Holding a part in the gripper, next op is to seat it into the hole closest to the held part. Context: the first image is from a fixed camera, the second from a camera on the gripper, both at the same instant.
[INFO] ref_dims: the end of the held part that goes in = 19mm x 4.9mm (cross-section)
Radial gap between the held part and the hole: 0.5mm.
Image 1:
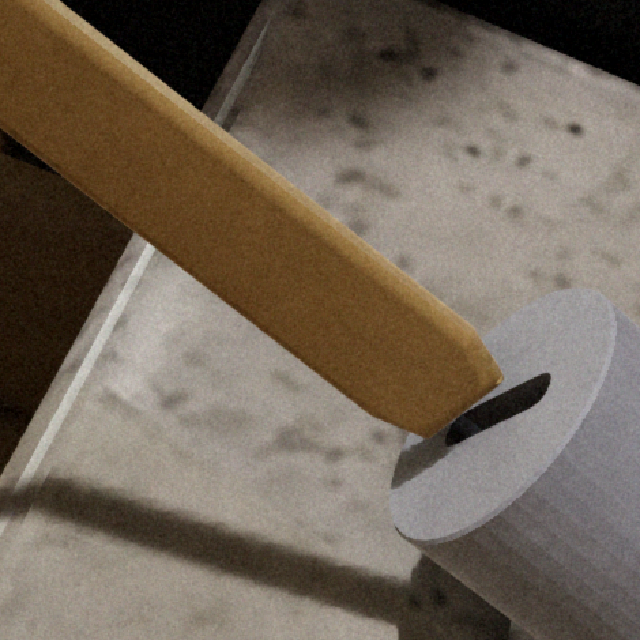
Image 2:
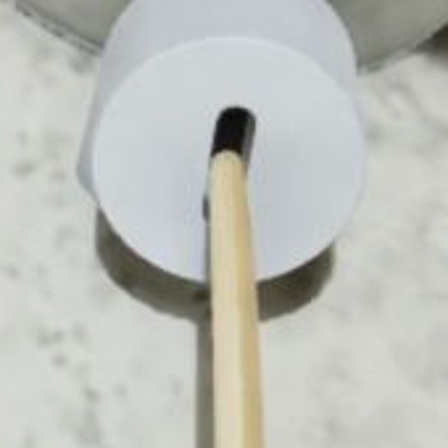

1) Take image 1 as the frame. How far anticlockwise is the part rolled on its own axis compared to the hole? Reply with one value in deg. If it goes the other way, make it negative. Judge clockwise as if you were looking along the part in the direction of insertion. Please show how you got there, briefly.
Across its leading end, its midline runs from [427, 437] to [507, 377]
Matched to the hole, that would run from [430, 426] to [504, 388]
So it's rolled about 16° anticlockwise
Answer: 16
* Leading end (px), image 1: [466, 407]
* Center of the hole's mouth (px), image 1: [497, 409]
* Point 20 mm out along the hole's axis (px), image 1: [385, 317]
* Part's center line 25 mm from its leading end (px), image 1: [323, 290]
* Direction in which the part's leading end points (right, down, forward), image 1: [0.68, 0.61, 0.42]
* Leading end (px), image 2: [231, 192]
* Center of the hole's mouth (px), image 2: [228, 167]
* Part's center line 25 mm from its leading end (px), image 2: [231, 283]
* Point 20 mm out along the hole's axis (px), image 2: [228, 236]
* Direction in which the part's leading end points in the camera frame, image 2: [0.02, -0.58, 0.82]
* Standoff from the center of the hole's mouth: 2.9 mm
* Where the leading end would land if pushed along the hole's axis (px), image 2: [231, 182]
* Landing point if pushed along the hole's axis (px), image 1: [482, 420]
